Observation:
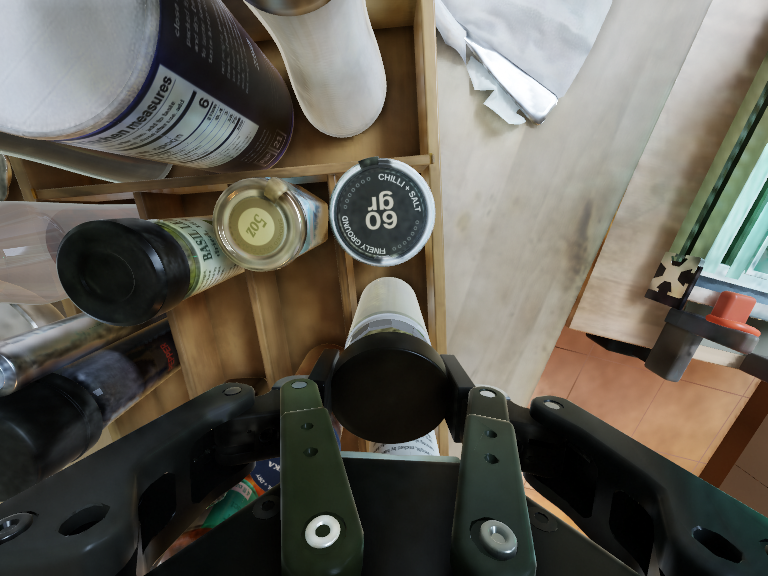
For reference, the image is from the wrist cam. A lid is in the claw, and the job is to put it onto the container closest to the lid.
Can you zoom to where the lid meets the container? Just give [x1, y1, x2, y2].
[280, 270, 490, 480]
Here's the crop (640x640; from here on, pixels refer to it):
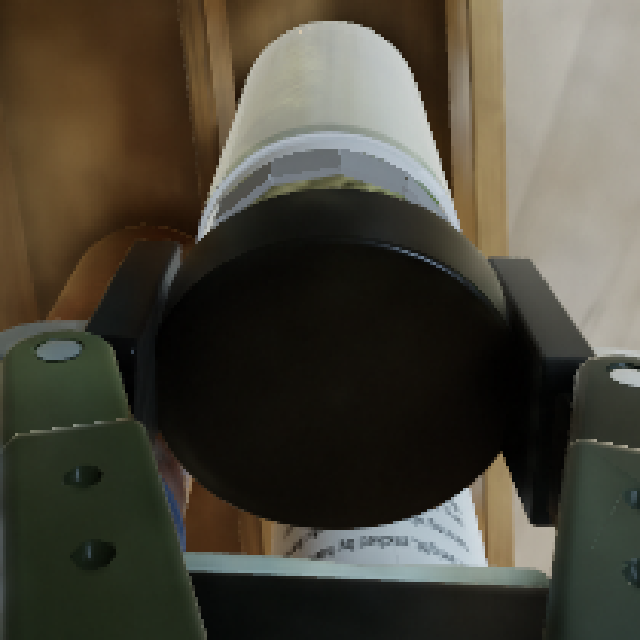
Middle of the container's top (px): (329, 292)
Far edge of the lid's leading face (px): (336, 464)
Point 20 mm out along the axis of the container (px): (330, 362)
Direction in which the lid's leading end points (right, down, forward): [0.02, -0.39, 0.92]

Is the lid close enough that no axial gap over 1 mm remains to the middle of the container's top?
No
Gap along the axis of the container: 16.5 mm
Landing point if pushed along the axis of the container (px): (333, 280)

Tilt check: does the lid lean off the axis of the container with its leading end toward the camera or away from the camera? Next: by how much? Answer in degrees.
8.1 deg toward

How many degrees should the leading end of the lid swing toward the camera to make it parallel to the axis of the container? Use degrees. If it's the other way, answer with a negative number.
-8.1

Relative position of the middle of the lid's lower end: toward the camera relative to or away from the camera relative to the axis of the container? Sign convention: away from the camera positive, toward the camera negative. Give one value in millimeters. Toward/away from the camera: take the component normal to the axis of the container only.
-2.2

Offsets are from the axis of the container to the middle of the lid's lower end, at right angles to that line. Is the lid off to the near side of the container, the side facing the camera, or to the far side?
near

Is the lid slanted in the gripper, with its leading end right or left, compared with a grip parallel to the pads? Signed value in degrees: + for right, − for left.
0.5

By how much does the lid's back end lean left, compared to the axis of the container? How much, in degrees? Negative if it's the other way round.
0.5
